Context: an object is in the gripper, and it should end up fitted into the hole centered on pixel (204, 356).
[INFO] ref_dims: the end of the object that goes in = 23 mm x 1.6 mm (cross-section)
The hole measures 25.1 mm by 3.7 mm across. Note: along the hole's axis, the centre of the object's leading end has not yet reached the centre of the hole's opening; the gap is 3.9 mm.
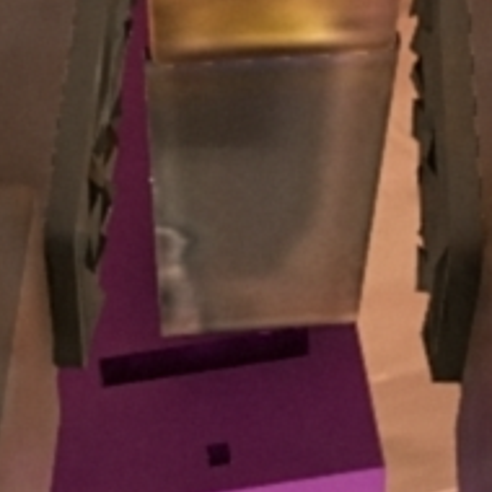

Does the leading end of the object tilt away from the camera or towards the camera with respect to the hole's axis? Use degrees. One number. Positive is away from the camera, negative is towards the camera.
1.4

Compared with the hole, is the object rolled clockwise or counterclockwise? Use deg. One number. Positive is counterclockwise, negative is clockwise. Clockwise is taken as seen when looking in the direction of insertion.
-3.6

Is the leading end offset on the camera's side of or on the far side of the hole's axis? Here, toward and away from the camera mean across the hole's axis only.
Far side

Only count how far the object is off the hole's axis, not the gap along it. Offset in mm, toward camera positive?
-1.6 mm

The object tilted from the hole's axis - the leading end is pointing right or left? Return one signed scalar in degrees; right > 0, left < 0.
-3.1

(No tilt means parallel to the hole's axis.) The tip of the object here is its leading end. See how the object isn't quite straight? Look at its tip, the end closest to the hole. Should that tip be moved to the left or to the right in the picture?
Right
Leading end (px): (259, 323)
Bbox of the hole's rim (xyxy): [97, 325, 312, 388]
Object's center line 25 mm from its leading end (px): (264, 229)
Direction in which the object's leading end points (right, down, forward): [0.00, 0.58, 0.81]
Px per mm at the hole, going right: 8.5
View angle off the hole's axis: 23.0°
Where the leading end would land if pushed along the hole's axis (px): (260, 336)
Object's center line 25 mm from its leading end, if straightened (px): (250, 225)
